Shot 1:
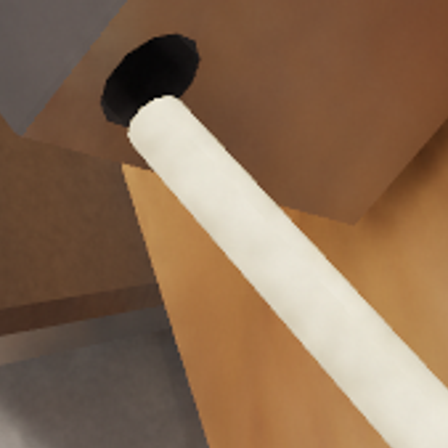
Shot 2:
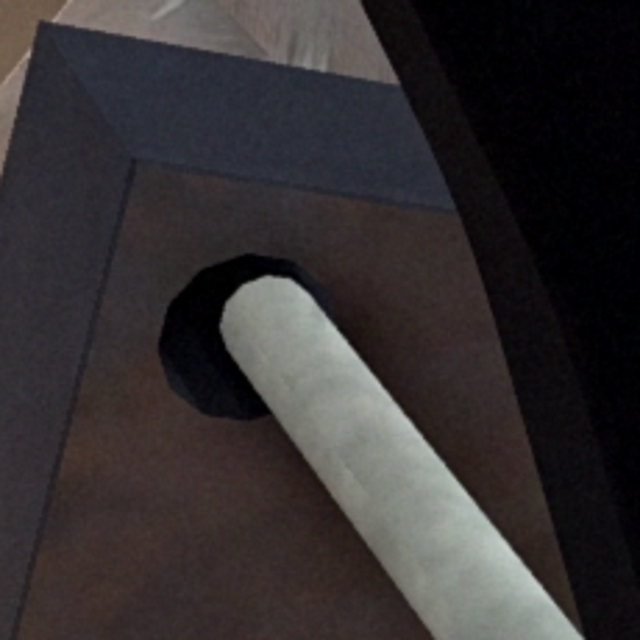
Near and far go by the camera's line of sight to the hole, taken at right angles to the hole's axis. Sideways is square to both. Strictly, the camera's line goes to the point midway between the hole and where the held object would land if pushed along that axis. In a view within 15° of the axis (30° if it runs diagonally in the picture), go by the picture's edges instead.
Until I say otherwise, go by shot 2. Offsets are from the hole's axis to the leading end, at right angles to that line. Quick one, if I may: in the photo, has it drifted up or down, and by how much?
Up, 3.0 mm
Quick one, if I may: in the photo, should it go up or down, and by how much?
Down, 3.0 mm
